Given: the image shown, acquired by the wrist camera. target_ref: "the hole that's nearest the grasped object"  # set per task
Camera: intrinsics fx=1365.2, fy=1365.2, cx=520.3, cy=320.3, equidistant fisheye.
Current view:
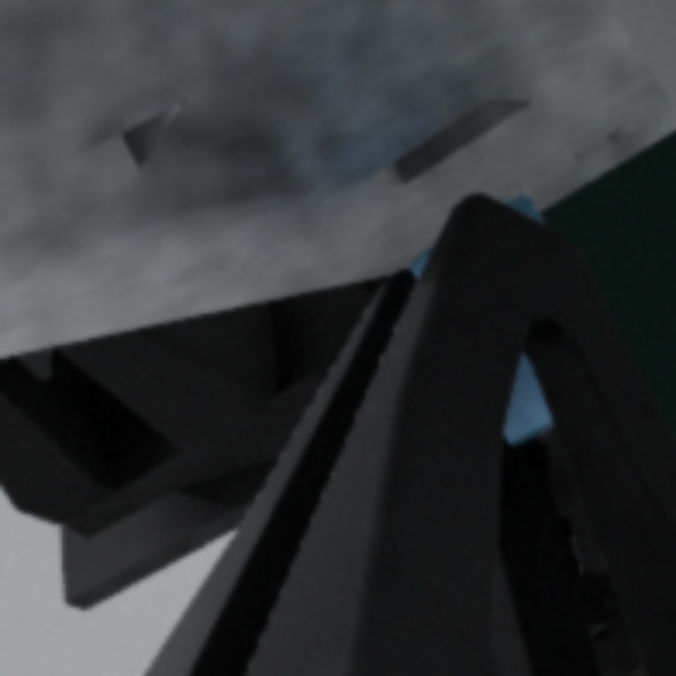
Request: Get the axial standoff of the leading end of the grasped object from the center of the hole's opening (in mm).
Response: 9
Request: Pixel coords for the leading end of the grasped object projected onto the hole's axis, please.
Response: [484, 214]
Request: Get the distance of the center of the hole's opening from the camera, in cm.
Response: 15.0 cm
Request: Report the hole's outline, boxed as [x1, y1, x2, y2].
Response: [353, 97, 533, 188]
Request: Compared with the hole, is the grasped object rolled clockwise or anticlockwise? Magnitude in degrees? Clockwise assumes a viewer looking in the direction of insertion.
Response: 27° anticlockwise
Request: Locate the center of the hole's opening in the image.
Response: [445, 144]
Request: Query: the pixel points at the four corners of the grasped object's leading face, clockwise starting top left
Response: [401, 265], [469, 208], [527, 188], [457, 243]
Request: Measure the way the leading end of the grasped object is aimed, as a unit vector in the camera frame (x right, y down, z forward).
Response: [-0.48, -0.87, 0.08]
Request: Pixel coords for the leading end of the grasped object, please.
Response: [463, 227]
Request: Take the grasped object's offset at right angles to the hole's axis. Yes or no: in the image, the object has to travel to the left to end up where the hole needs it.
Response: No
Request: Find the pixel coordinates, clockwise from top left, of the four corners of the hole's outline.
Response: [353, 188], [491, 97], [533, 101], [404, 185]
